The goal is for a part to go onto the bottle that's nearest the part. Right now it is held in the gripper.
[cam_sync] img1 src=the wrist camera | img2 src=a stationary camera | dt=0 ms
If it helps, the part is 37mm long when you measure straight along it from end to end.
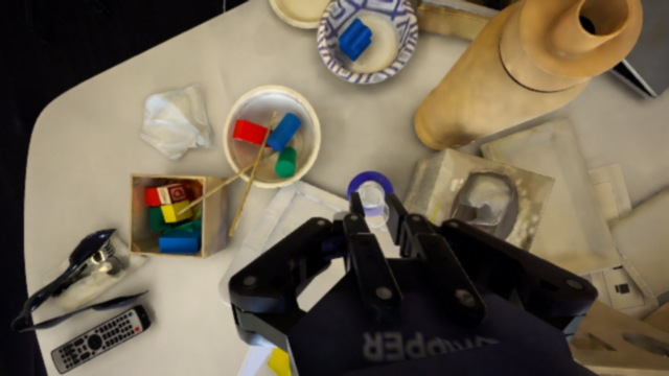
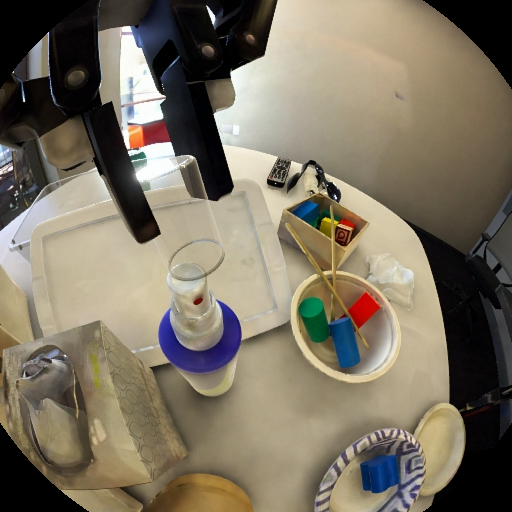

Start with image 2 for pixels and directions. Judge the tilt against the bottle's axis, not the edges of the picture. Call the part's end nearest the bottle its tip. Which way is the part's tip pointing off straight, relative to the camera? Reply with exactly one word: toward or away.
toward

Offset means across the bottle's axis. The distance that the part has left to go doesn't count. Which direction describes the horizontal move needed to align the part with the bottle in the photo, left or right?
Left

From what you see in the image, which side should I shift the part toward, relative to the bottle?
The left

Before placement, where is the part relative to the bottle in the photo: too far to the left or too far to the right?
It's too far to the right.

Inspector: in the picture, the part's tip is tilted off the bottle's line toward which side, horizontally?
Right

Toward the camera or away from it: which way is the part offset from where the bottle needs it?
Away

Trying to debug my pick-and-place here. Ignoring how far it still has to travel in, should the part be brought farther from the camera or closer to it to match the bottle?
Closer
